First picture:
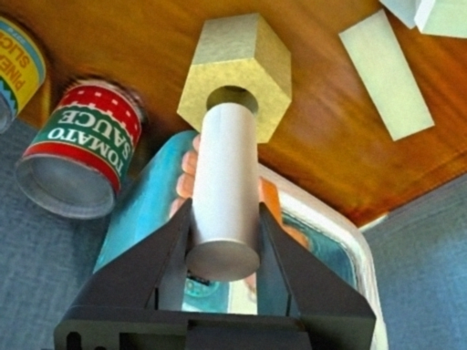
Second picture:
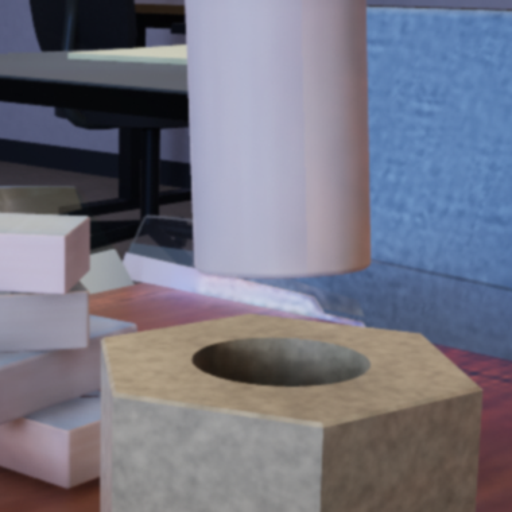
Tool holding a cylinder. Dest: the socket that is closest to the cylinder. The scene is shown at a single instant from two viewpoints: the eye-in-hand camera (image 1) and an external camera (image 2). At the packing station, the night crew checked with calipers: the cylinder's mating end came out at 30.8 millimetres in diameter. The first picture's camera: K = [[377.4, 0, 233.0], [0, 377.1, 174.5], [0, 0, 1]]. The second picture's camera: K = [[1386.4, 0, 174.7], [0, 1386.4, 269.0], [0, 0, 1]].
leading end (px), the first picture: (229, 124)
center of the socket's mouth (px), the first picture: (232, 107)
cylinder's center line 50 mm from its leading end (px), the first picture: (228, 188)
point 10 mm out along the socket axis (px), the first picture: (230, 118)
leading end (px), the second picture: (282, 268)
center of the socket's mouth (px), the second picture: (281, 360)
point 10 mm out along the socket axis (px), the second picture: (282, 304)
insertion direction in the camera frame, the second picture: [-0.01, 0.98, 0.21]
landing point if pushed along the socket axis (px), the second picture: (279, 360)
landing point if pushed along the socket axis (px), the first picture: (232, 107)

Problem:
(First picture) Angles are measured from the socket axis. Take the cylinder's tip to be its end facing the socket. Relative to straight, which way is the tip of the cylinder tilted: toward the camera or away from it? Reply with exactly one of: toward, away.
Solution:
away

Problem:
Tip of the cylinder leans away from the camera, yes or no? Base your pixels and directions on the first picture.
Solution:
Yes

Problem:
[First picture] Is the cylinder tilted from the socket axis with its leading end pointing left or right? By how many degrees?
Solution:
left, 5°

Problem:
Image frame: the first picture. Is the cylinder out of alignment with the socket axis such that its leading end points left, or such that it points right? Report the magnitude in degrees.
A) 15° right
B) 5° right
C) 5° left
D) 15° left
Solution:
C

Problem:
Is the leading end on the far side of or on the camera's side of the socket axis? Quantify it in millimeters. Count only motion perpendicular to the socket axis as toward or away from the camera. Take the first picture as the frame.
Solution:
camera's side, 0.3 mm
